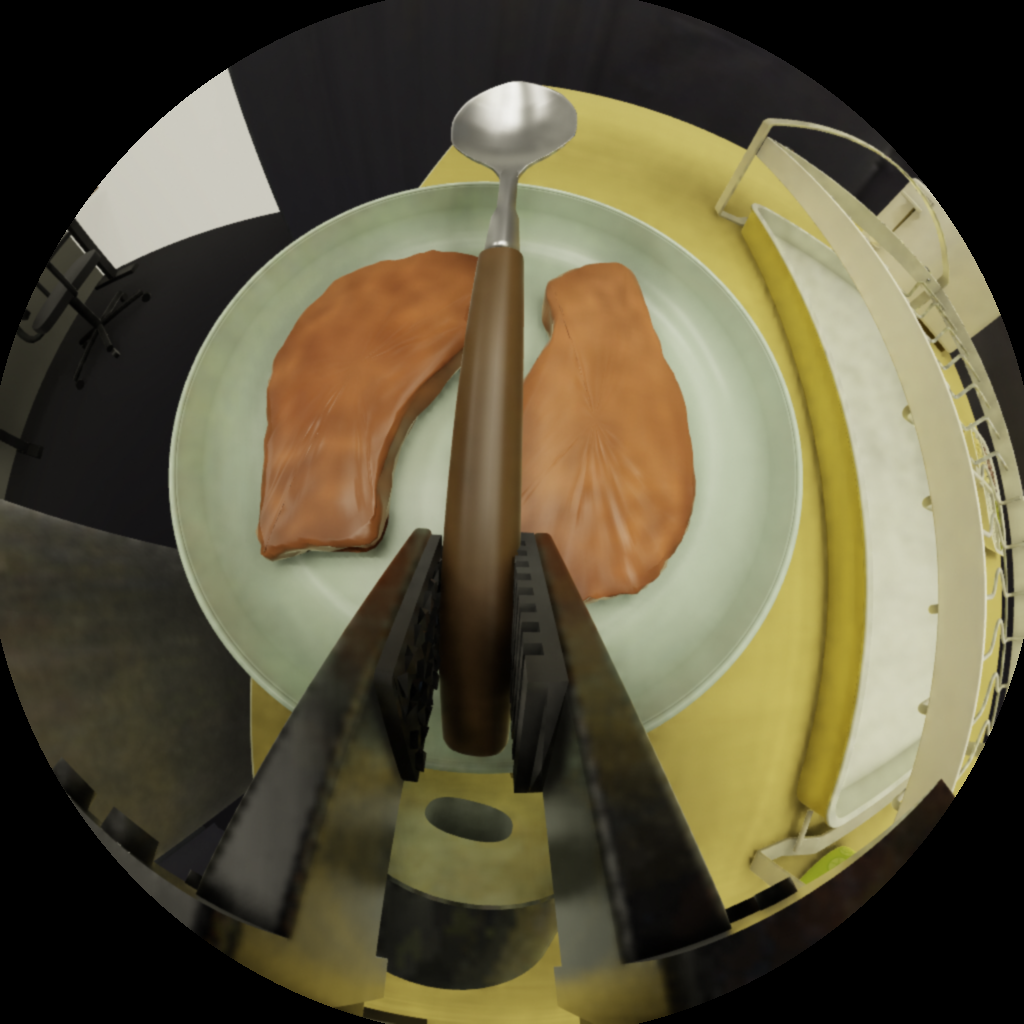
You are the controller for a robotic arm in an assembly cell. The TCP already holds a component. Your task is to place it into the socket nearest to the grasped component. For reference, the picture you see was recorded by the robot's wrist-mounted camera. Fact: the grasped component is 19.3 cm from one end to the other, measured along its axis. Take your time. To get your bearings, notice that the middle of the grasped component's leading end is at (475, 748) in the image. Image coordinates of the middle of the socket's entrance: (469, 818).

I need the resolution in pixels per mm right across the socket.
4.8

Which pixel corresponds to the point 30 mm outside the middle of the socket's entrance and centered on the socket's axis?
(501, 695)

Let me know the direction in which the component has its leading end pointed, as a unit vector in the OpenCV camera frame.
[-0.05, 1.00, -0.02]

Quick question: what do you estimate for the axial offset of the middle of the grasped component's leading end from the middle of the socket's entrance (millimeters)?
17 mm

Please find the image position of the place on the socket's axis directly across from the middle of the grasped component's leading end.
(486, 755)

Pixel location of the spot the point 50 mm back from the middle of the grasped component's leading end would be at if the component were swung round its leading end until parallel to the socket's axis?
(531, 512)

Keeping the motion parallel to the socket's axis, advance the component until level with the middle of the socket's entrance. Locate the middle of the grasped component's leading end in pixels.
(459, 810)

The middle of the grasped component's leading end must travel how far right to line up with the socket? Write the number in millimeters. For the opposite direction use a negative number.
+2

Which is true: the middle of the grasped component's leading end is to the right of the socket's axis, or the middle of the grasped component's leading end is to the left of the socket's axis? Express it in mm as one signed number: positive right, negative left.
-2

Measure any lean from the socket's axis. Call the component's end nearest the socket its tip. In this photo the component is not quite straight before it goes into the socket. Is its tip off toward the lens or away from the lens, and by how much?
Away from the lens, 13.3°

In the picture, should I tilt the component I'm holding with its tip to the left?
Yes

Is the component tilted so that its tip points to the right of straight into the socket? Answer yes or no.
yes

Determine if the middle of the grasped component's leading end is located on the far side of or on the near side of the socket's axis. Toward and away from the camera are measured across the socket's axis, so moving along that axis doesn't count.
far side

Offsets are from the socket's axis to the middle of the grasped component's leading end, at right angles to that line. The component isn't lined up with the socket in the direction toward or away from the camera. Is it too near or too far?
Too far

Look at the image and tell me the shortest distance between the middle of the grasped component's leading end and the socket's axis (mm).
3 mm

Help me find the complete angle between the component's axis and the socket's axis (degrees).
16.4°
